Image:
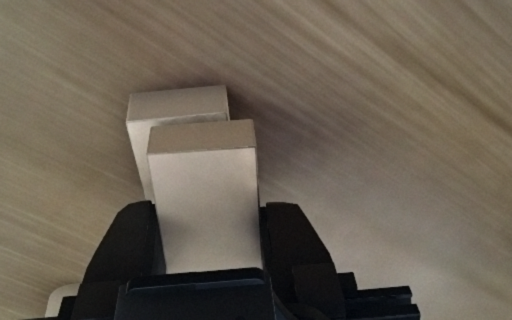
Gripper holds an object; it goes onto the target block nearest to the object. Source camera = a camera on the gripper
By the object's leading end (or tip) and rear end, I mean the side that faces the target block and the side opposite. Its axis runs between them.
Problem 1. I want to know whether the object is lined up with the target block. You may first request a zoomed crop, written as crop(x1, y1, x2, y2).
crop(40, 20, 340, 320)
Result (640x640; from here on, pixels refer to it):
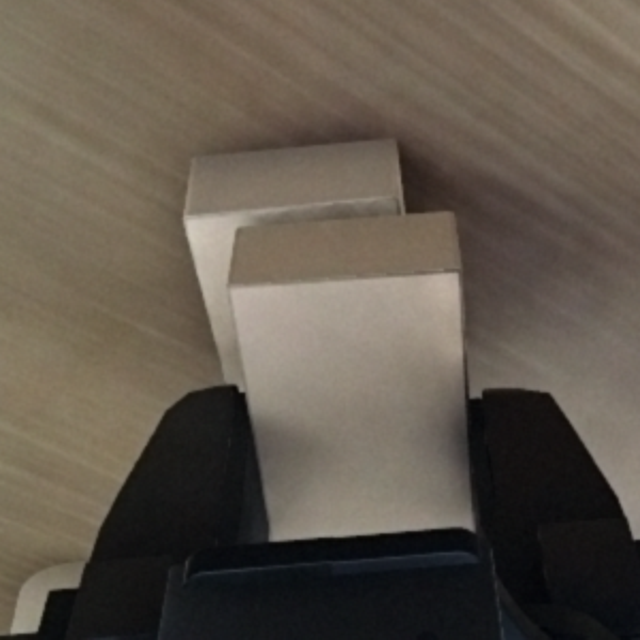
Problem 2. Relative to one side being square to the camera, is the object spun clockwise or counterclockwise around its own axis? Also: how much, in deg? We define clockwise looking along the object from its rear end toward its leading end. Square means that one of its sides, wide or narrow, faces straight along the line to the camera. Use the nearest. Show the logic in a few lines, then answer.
Across its leading end, its midline runs from [264, 401] to [464, 385]
Square to the camera, that would run from [263, 395] to [464, 391]
So it's rolled about 5° counterclockwise
Answer: 5 degrees counterclockwise
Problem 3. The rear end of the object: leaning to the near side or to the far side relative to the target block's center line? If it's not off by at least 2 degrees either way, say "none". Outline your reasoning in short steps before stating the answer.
If it were straight, the object would be seen about 46° from end-on
It's seen about 38° from end-on
Its rear end leans 46 - 38 = 8° to the near side, so its leading end points to the far side
Answer: near side
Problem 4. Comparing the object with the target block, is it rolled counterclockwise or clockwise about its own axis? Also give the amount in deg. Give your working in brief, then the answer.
Across its leading end, its midline runs from [264, 401] to [464, 385]
Matched to the target block, that would run from [264, 403] to [464, 383]
So it's rolled about 1° clockwise
Answer: 1 degree clockwise
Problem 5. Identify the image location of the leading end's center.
[364, 393]
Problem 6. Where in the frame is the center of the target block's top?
[320, 363]
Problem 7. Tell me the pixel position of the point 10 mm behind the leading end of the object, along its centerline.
[365, 436]
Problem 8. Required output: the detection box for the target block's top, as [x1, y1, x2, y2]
[179, 195, 434, 500]
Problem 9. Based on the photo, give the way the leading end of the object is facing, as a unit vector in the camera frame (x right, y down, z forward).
[-0.07, -0.55, 0.83]
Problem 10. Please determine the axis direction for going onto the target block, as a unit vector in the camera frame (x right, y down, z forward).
[-0.07, -0.66, 0.75]
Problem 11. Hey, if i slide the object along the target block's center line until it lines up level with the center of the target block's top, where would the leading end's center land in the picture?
[364, 362]
